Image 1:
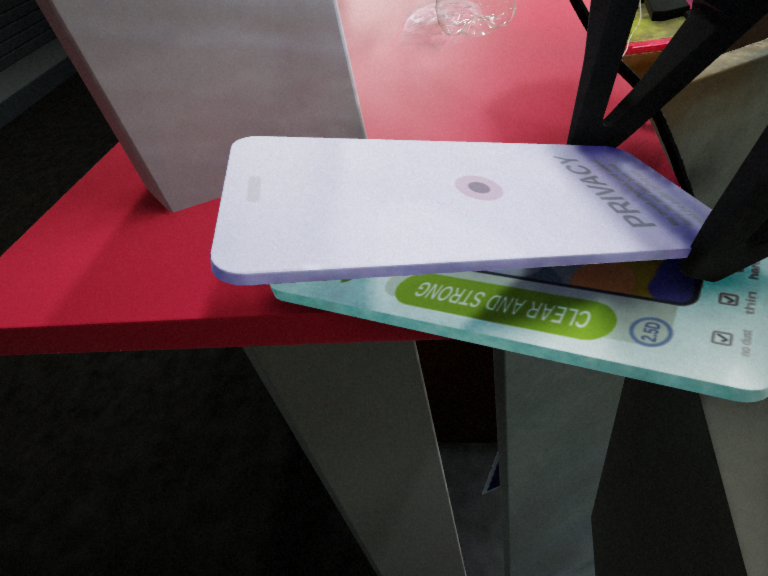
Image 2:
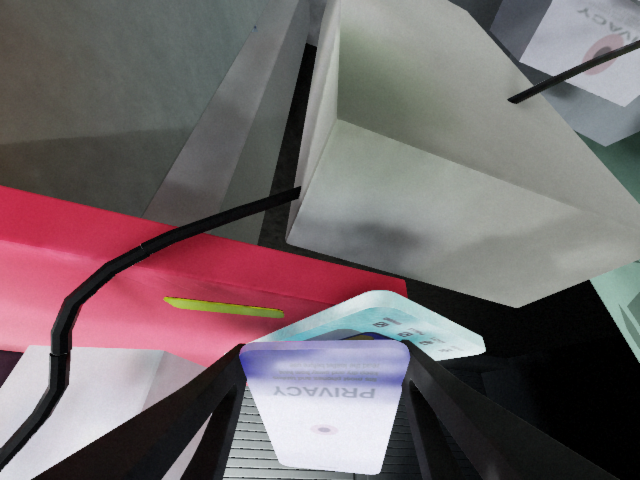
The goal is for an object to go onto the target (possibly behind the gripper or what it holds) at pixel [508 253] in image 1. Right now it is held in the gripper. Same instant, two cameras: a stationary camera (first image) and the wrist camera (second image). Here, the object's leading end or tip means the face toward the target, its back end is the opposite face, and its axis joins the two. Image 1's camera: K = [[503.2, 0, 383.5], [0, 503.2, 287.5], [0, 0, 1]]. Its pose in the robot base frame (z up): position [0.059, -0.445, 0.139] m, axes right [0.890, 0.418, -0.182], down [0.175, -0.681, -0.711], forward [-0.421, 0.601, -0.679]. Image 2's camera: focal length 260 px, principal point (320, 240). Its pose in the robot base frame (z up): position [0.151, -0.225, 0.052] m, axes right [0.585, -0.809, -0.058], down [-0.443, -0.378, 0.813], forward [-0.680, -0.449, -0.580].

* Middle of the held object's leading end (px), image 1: (476, 199)
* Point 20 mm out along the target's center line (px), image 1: (508, 204)
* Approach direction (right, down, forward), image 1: [0.18, 0.71, 0.68]
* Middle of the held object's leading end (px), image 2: (325, 421)
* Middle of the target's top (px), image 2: (321, 360)
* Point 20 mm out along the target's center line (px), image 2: (319, 402)
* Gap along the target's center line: 27.5 mm
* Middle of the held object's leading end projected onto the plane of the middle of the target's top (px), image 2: (327, 364)
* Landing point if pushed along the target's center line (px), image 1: (481, 267)

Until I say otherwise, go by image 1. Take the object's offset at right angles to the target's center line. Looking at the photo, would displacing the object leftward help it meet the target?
No

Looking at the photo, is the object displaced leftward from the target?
Yes

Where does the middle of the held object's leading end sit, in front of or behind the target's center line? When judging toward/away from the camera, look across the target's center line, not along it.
In front

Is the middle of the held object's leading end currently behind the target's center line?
No

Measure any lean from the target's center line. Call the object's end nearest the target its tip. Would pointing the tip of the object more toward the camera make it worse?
Yes

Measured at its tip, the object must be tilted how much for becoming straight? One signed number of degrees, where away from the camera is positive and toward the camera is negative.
+6°

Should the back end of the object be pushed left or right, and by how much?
Left, 18°

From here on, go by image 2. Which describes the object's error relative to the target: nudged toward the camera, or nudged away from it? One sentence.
It's nudged away from the camera.

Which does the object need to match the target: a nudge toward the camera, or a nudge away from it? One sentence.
It needs a nudge toward the camera.

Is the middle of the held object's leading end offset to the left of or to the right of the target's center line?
Right

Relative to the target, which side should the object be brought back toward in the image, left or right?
Left
